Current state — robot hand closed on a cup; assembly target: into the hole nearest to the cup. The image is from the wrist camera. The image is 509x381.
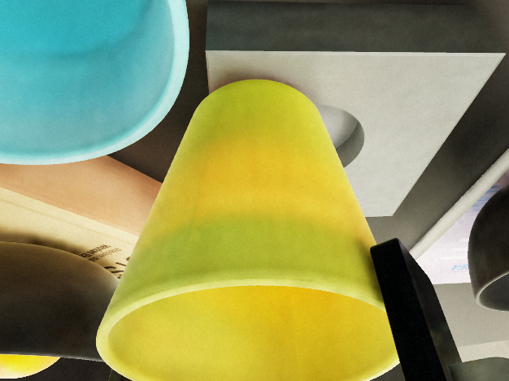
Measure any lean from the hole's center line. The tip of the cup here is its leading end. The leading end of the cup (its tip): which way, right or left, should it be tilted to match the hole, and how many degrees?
Left, 2°

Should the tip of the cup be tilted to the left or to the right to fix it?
The tip should be tilted to the left.

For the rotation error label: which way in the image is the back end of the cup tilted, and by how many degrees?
Left, 2°

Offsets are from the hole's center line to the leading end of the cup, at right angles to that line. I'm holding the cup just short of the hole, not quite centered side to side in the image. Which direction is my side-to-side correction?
Rightward.

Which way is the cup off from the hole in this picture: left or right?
left

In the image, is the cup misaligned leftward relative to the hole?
Yes

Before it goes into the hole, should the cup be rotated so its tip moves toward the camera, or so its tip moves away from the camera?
It should be rotated so its tip moves toward the camera.

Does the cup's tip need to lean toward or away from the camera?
It needs to lean toward the camera.

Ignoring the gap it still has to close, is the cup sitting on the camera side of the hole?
Yes

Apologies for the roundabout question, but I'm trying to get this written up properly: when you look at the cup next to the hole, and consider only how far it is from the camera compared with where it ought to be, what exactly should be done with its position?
Move it farther from the camera
